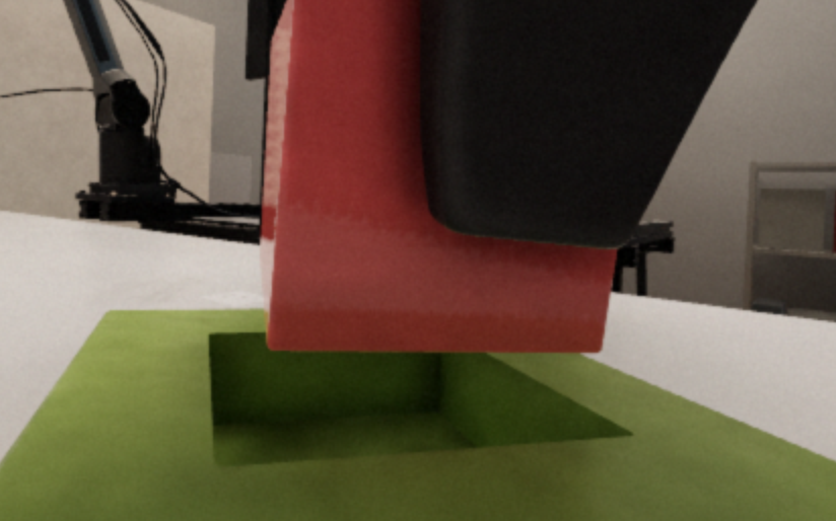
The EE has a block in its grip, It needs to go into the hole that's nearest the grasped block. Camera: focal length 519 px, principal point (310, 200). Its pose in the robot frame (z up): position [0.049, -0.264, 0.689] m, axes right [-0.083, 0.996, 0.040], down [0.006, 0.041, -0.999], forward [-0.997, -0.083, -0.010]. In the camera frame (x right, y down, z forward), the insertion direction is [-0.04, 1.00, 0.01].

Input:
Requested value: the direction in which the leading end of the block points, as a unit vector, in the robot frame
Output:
[-0.12, -0.04, -0.99]

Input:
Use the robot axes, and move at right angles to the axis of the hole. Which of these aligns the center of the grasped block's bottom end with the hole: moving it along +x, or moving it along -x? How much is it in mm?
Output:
+x, 6.0 mm

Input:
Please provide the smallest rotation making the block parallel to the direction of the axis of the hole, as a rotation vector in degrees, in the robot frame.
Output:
[2, -7, 0]

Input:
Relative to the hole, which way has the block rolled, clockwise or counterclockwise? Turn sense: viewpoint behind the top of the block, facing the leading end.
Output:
clockwise

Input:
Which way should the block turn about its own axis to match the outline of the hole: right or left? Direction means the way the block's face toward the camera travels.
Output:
right

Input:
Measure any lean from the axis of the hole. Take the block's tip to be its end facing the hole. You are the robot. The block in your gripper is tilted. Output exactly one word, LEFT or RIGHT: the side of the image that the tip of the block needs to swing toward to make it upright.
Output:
RIGHT

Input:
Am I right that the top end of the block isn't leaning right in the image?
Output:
No

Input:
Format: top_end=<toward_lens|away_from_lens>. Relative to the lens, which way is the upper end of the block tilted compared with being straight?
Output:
top_end=toward_lens

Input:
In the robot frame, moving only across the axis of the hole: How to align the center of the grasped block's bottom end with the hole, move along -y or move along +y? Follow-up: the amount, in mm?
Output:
-y, 3.3 mm

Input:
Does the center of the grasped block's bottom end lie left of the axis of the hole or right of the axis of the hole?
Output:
right

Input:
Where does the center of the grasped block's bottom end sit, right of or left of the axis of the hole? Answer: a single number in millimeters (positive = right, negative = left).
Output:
2.9

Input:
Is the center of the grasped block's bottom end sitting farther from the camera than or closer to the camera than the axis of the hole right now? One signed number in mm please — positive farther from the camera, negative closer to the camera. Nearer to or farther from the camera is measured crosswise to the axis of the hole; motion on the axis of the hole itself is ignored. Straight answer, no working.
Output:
6.2

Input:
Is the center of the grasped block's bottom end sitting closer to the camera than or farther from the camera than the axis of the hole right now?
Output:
farther

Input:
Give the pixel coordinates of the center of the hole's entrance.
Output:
(370, 372)

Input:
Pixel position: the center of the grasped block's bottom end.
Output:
(393, 298)

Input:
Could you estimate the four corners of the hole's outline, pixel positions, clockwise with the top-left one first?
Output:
(203, 333), (442, 328), (637, 435), (216, 468)

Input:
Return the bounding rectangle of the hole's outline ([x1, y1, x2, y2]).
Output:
[203, 328, 637, 468]

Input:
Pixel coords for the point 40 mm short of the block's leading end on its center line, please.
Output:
(417, 27)

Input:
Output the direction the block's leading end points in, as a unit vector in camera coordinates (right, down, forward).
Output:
[-0.07, 0.99, 0.13]

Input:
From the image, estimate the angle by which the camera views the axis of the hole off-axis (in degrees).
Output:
71.5°

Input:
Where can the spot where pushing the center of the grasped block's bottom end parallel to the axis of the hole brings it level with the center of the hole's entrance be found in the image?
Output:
(390, 360)

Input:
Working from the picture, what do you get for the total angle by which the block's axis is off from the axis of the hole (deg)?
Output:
7.1°
